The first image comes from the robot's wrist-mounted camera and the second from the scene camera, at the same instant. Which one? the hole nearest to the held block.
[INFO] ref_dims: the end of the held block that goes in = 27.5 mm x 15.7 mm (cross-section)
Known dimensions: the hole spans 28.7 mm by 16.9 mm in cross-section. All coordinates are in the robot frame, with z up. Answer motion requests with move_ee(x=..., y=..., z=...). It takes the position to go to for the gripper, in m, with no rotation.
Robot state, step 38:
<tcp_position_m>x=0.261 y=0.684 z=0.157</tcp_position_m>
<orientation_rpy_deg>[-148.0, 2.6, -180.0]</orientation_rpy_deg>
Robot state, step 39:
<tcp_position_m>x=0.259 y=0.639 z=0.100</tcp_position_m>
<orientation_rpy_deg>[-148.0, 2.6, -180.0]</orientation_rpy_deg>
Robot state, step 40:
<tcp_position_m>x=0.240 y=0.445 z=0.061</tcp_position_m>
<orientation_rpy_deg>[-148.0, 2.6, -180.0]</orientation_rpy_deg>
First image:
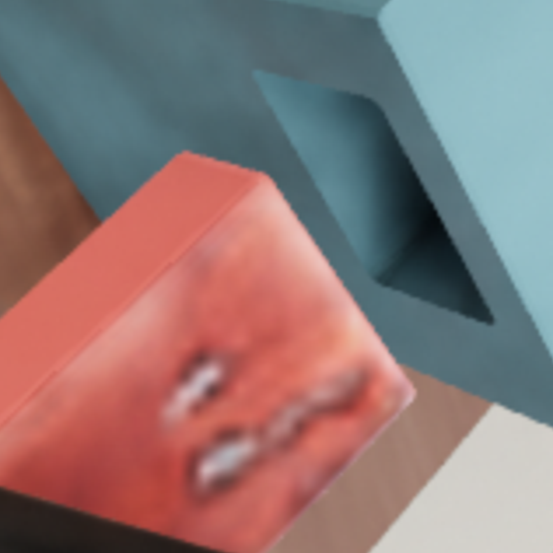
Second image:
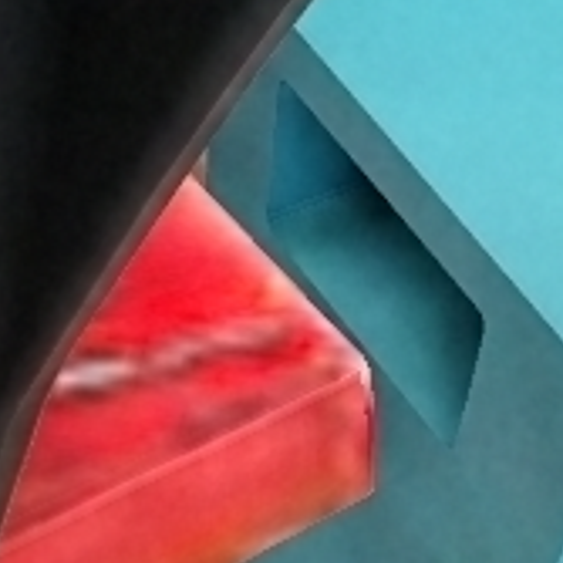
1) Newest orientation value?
[-148.0, 2.6, -180.0]

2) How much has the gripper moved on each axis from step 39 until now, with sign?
x=-0.019 y=-0.194 z=-0.039
